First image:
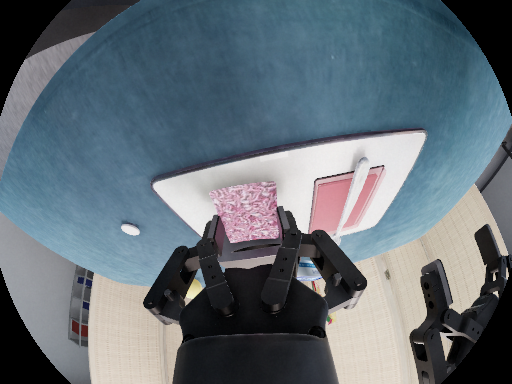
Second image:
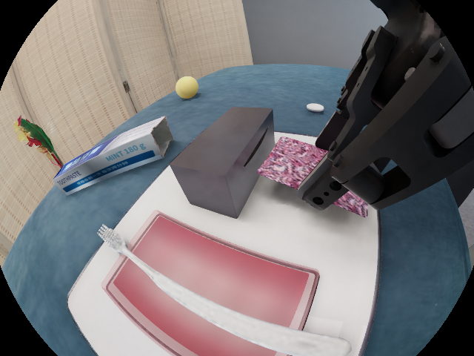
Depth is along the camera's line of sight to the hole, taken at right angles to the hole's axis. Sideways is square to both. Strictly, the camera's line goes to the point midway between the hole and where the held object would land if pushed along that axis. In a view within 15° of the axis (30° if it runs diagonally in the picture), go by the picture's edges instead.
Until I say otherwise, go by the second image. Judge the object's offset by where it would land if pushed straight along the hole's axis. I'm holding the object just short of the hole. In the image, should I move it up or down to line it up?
up
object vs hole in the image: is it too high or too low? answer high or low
low
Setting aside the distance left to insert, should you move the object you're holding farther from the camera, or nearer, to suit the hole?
Nearer
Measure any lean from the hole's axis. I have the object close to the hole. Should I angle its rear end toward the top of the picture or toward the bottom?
Top
